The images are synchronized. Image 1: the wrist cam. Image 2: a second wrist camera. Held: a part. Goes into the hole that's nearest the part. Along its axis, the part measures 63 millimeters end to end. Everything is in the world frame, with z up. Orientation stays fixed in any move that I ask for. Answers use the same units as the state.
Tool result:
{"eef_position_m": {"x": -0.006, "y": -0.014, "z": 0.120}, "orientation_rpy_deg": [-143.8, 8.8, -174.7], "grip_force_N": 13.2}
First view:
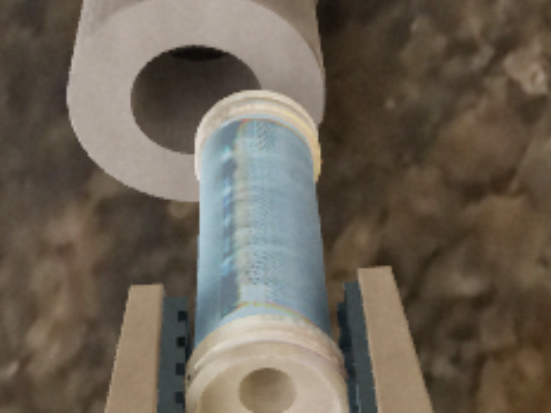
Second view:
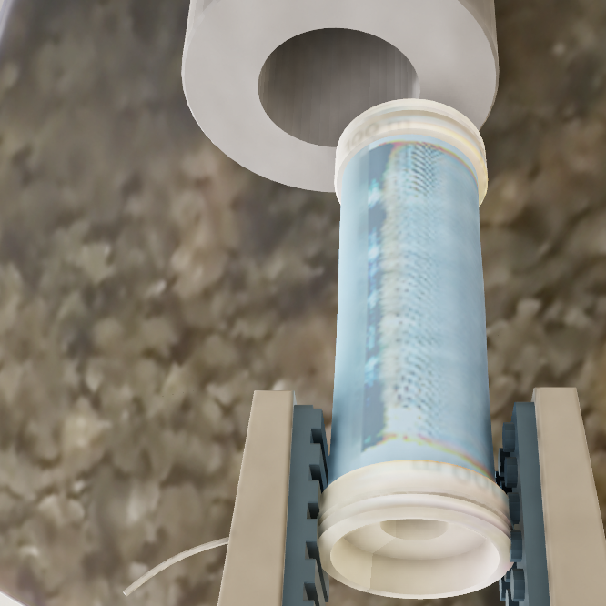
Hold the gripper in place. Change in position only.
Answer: {"x": 0.000, "y": 0.000, "z": 0.000}
